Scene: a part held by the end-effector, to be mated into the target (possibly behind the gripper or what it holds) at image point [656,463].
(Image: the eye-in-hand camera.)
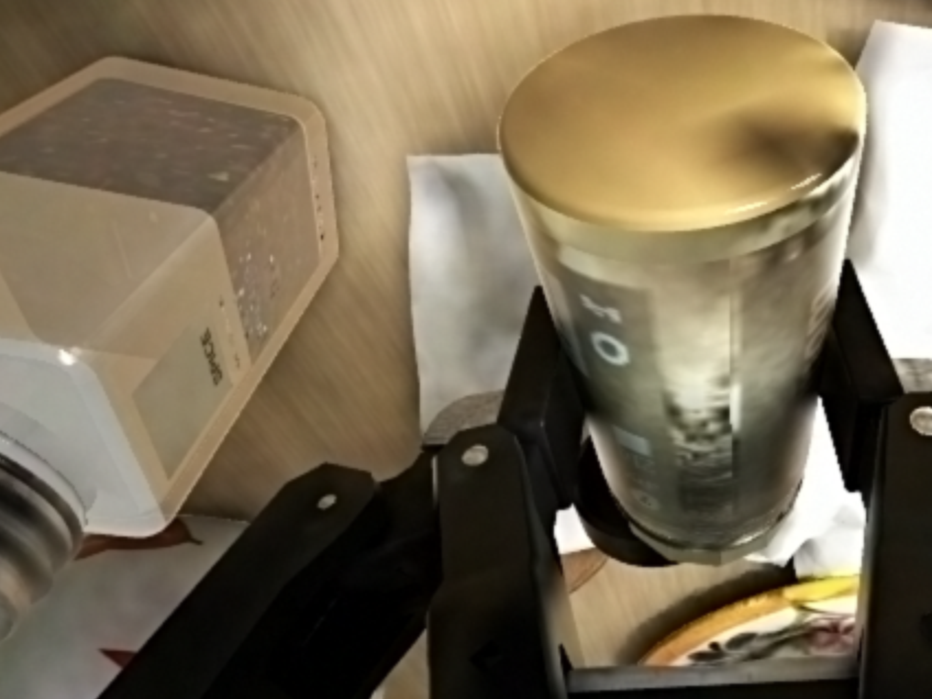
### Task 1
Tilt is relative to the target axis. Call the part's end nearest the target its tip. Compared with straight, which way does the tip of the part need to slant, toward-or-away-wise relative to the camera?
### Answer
Toward the camera
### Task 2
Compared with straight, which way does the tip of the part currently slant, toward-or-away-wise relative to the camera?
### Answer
Away from the camera
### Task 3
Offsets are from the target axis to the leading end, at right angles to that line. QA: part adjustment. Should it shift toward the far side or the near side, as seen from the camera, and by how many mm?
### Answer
Far side, 19 mm
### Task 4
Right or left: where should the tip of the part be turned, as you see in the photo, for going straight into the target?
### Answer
right
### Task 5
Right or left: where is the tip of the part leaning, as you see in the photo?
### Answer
left
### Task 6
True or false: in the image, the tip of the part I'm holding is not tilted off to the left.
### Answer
False
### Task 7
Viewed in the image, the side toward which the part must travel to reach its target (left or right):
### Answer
Left
